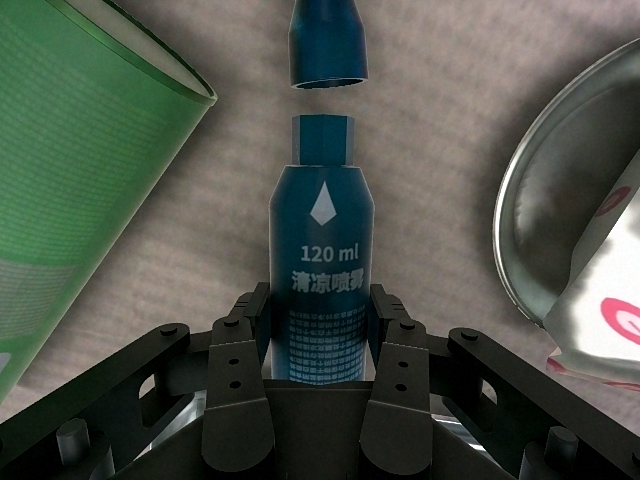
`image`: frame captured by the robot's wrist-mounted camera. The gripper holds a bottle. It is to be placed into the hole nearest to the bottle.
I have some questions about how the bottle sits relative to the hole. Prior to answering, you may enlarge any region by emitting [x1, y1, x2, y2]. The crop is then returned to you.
[160, 0, 510, 350]
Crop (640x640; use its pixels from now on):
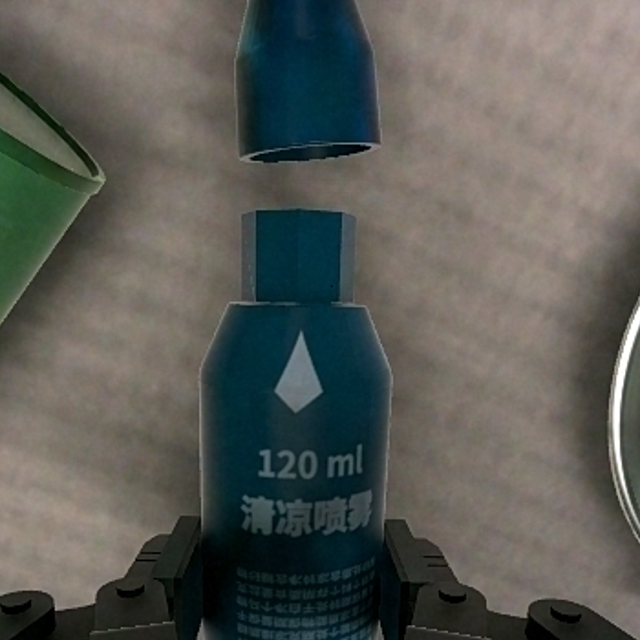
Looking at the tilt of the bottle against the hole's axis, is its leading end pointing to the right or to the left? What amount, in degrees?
6° right
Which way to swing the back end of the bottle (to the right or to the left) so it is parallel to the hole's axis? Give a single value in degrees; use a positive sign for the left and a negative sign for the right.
-6
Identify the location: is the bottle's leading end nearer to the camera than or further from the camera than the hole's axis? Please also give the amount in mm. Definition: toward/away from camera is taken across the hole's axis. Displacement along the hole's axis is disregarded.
Unclear from this view: probably between 5.0 mm nearer and 9.0 mm further. A closer look or another angle would help.
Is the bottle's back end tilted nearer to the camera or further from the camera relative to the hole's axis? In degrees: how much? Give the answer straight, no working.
5° nearer
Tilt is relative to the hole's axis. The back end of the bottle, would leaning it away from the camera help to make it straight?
Yes
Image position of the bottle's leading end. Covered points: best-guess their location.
(298, 215)
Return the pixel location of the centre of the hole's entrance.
(309, 153)
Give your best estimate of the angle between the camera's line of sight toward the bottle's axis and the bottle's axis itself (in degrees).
84
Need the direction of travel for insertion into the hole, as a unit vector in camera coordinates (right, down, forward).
[-0.08, -0.94, -0.32]
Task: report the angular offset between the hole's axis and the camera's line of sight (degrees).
84
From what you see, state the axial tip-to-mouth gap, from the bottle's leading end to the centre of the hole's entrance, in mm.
11.7
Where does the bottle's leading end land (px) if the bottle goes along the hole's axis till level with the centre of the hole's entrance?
(294, 153)
